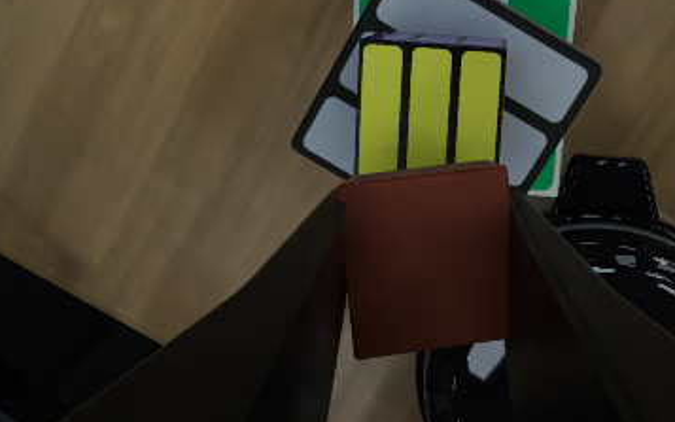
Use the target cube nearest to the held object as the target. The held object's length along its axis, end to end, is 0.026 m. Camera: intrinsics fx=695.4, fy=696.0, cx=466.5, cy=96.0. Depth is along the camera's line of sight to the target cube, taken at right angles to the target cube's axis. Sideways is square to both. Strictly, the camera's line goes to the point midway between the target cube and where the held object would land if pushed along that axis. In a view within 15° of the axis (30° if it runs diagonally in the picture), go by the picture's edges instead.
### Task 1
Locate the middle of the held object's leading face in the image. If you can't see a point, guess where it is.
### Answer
(427, 236)

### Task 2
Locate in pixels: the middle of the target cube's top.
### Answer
(428, 116)

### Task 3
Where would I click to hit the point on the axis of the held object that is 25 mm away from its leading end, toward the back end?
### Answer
(431, 261)

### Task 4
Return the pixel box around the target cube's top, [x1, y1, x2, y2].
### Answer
[352, 37, 507, 194]

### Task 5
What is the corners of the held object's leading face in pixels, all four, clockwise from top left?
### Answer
(350, 175), (488, 159), (504, 297), (365, 316)

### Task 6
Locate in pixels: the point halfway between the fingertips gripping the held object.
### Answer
(420, 206)

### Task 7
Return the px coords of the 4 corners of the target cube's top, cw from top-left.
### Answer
(358, 37), (507, 48), (497, 194), (352, 182)

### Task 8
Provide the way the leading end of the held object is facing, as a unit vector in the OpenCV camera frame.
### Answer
[-0.08, 0.06, 1.00]

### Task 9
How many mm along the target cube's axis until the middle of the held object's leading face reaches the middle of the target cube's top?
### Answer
Unclear when looking along the axis: probably 2 to 16 mm. A look from the side would help.

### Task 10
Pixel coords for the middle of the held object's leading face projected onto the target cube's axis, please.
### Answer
(422, 127)

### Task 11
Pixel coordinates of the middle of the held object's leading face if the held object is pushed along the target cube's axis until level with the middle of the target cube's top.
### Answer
(433, 218)

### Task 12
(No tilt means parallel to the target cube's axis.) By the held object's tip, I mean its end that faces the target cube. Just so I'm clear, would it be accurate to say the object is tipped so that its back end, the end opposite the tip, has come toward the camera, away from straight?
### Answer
Yes

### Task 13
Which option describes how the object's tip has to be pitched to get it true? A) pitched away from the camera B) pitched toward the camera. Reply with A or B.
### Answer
B

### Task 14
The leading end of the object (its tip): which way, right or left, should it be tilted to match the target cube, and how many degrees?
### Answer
Right, 2.6°

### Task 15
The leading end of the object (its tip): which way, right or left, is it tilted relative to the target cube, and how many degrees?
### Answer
Left, 2.6°

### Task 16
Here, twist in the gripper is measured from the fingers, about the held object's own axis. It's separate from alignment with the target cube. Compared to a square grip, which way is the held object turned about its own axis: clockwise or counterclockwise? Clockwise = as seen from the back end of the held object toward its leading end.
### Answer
Counterclockwise

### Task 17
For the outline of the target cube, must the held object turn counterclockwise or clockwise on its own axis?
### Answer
Clockwise

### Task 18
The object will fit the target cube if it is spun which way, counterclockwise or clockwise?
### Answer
clockwise

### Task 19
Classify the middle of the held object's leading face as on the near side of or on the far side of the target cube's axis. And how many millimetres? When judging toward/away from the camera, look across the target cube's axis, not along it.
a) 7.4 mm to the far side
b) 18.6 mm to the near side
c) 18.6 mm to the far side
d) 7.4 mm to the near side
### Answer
c

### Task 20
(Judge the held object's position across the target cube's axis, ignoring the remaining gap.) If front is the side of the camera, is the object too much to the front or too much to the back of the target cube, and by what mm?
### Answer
Too much to the back, 18.6 mm.
